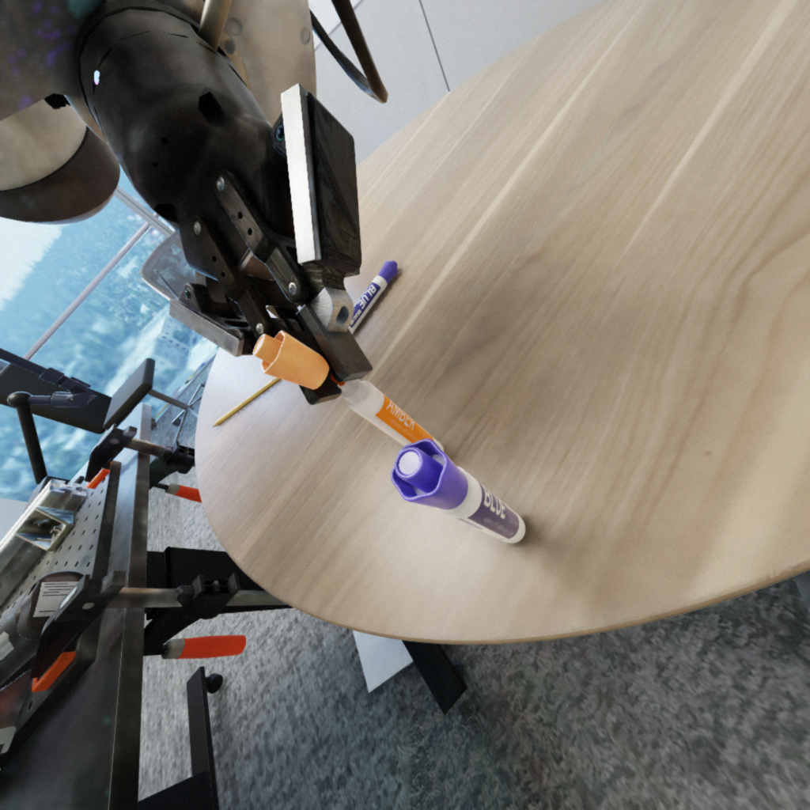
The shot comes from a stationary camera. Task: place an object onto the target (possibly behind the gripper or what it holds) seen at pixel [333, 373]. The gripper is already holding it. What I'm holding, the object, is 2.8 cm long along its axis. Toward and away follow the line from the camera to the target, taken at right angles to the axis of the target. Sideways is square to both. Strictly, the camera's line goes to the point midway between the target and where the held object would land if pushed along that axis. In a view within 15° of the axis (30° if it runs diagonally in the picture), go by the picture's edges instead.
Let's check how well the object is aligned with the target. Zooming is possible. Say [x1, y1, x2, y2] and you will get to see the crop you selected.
[240, 300, 360, 420]
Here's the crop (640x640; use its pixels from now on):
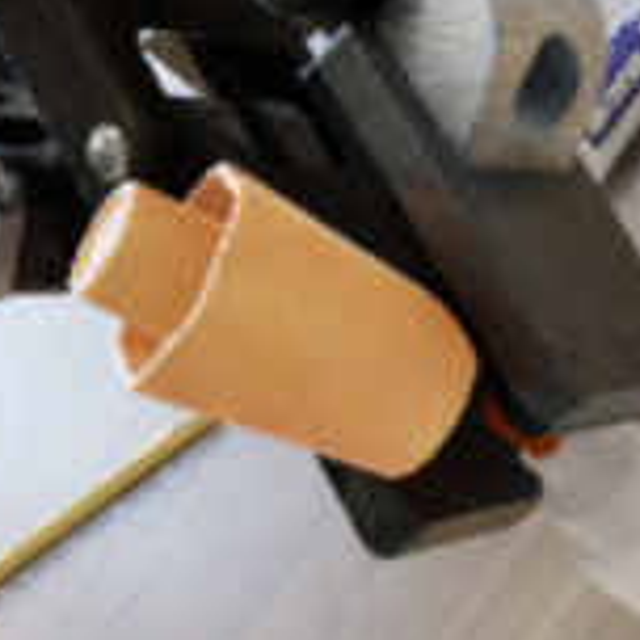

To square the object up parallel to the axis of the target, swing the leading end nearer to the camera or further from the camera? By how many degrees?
6° further

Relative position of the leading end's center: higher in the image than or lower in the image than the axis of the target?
Lower

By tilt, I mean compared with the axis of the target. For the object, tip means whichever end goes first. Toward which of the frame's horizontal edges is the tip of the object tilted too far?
Toward the top edge

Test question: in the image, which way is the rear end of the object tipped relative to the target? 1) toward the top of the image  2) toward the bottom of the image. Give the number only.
2

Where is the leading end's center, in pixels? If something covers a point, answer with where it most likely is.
[426, 395]

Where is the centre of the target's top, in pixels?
[497, 394]

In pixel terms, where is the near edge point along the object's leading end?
[456, 422]

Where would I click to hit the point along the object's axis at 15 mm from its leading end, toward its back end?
[266, 317]

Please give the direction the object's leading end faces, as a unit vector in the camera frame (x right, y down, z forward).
[0.67, 0.35, 0.65]

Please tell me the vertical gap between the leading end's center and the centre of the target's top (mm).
6.4

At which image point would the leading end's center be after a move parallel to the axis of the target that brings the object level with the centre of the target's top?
[477, 434]

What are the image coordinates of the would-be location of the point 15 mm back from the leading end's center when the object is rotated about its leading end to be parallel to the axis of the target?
[291, 294]
